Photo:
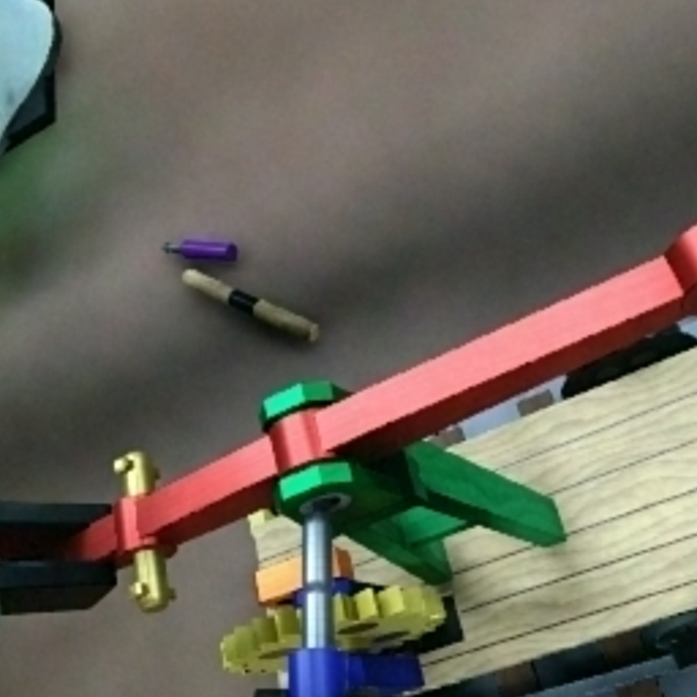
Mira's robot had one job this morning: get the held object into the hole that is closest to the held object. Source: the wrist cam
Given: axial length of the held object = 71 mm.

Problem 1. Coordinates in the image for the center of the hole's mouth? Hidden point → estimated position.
x=325, y=504

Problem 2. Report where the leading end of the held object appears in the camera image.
x=317, y=514

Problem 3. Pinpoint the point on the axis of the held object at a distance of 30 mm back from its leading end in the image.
x=318, y=647

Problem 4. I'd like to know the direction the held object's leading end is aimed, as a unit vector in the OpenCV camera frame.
[-0.04, -0.85, 0.53]

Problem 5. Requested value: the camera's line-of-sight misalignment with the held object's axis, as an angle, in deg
66 degrees

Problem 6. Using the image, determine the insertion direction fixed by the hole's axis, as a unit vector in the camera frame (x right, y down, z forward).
[-0.22, -0.87, 0.45]

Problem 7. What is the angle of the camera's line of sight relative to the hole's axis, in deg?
70 degrees

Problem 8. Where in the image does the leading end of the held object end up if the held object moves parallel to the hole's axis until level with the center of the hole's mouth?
x=315, y=508

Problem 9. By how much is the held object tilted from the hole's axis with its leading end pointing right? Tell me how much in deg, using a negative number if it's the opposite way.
11

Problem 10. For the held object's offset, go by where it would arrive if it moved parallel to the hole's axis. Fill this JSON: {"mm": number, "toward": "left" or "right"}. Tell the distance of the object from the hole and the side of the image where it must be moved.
{"mm": 2.3, "toward": "right"}

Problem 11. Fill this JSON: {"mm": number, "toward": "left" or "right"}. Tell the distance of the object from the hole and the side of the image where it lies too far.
{"mm": 2.3, "toward": "left"}

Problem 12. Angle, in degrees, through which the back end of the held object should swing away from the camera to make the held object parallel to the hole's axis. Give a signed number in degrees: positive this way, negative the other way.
5

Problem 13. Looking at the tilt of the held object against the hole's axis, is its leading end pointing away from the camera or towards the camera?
Away

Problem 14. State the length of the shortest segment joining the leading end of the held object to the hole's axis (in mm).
2.8 mm
